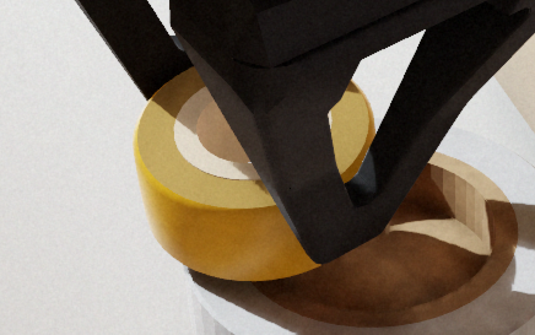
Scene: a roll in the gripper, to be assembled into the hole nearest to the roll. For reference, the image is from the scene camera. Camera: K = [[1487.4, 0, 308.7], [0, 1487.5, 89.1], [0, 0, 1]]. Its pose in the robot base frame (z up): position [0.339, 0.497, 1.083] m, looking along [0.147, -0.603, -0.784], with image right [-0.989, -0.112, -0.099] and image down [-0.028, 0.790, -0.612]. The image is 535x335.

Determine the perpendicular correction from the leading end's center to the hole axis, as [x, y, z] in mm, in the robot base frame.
[-20.9, 1.4, 0.4]
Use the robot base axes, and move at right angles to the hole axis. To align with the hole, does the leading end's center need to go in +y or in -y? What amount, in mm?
+y, 1.4 mm
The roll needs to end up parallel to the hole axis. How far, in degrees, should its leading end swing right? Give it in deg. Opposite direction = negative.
-1
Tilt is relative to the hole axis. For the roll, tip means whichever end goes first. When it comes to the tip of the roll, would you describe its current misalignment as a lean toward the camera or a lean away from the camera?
Away
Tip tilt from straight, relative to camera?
7° away from the camera.
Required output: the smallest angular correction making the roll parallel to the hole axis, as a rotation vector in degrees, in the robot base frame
[7, 0, 0]
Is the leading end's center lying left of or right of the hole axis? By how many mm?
Left, 20.3 mm
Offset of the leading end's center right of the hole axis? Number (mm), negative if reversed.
-20.3
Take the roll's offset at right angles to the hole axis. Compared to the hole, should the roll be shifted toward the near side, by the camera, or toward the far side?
Toward the near side, 5.1 mm.
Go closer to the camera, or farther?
Closer.
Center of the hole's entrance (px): (375, 228)
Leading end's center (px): (262, 197)
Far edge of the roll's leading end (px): (259, 119)
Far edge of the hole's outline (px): (366, 156)
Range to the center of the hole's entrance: 27.5 cm
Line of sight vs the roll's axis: 45°
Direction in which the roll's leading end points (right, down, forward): [0.07, 0.75, 0.66]
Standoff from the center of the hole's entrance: 5.1 mm
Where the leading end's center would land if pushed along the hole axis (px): (264, 219)
